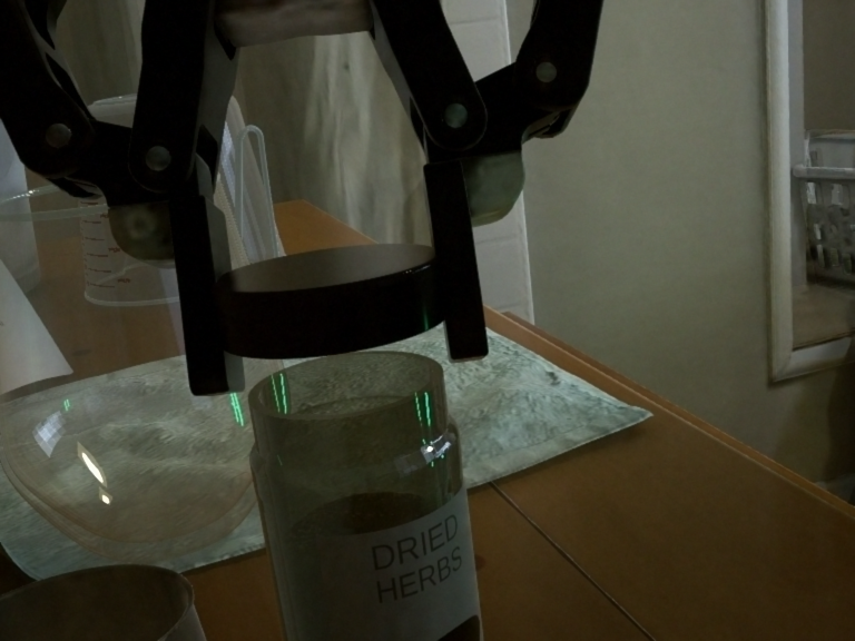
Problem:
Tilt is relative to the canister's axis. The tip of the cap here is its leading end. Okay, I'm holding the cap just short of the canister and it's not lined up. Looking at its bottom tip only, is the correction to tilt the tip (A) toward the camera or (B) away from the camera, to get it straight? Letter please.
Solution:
B

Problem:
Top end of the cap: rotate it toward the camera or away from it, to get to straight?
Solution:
Toward
